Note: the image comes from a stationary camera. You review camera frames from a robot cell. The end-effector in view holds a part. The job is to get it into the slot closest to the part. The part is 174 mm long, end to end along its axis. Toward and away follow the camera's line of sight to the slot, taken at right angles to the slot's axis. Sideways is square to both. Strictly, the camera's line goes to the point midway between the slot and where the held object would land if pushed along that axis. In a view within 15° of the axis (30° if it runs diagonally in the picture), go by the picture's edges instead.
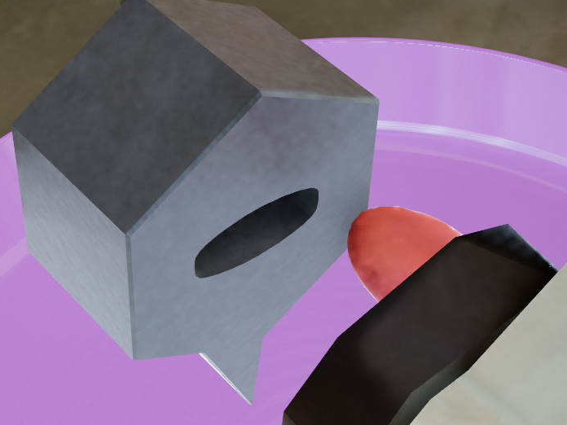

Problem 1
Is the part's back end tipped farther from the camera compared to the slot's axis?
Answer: Yes

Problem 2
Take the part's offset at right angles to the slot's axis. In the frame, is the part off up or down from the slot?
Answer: up

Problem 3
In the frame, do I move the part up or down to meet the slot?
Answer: down

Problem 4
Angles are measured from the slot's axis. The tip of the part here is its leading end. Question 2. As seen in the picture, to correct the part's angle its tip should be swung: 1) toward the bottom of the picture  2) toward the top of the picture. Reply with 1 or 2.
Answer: 1

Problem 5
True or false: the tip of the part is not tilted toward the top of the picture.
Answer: False

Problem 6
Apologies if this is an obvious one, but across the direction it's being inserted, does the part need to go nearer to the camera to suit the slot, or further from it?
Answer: nearer

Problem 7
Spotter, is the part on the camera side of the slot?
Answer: No

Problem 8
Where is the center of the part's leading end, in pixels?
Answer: (362,213)

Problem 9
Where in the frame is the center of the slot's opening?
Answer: (257,232)

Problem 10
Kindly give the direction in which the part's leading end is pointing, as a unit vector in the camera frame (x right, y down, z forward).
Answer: [-0.58, -0.65, 0.48]

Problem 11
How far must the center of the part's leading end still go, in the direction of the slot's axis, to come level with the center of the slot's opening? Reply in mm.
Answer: 8.7 mm

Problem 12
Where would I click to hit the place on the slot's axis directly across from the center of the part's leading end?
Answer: (293,264)

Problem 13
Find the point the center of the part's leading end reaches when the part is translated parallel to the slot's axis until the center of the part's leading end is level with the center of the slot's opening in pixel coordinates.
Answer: (325,183)
